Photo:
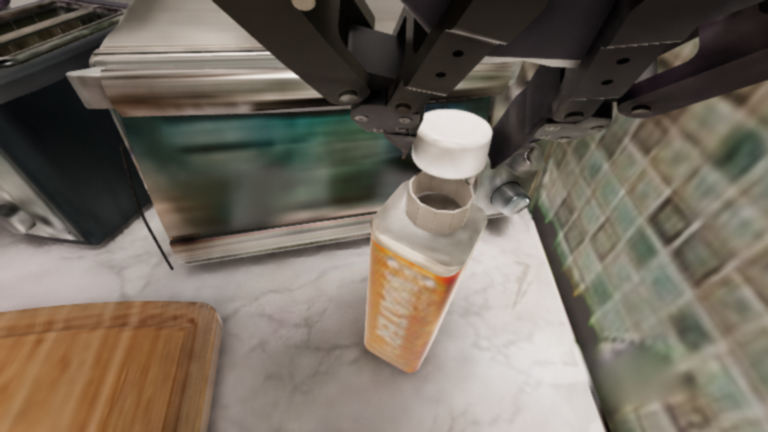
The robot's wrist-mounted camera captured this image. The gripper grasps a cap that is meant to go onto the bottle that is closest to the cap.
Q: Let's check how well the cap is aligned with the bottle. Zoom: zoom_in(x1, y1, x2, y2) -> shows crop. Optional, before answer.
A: zoom_in(390, 100, 530, 240)
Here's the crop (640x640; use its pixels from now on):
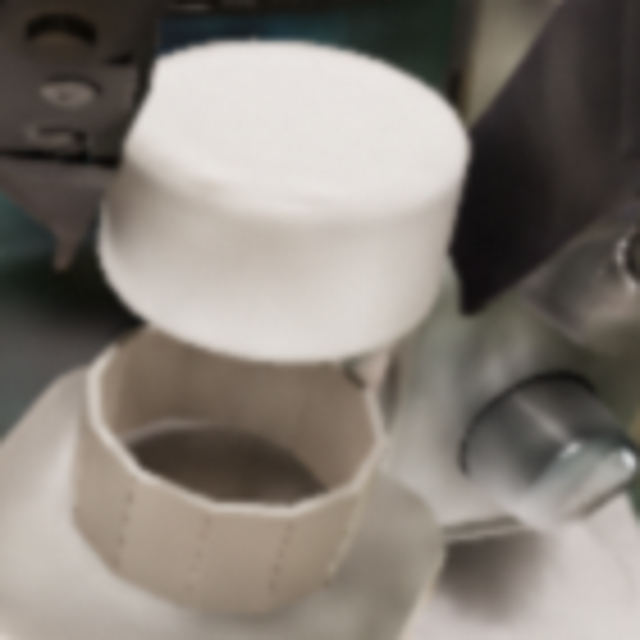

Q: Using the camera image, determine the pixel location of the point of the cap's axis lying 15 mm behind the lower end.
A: [285, 159]

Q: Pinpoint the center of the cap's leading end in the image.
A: [265, 267]

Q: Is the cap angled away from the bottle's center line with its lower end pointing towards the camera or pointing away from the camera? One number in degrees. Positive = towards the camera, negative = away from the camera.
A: 2.5

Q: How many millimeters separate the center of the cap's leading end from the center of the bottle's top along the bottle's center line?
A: 9 mm

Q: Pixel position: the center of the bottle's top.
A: [236, 409]

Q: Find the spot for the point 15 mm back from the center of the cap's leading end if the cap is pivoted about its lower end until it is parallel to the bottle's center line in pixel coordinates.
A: [292, 164]

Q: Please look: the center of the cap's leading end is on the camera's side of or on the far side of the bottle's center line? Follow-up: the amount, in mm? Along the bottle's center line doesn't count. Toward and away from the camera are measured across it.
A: 18 mm to the far side

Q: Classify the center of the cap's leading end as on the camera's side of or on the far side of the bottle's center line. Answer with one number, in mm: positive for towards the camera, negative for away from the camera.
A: -18

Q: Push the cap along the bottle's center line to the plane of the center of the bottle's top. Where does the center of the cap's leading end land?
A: [251, 322]

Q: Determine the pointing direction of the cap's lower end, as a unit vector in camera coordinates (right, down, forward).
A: [-0.03, 0.74, 0.68]

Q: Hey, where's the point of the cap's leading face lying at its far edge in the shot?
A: [288, 185]
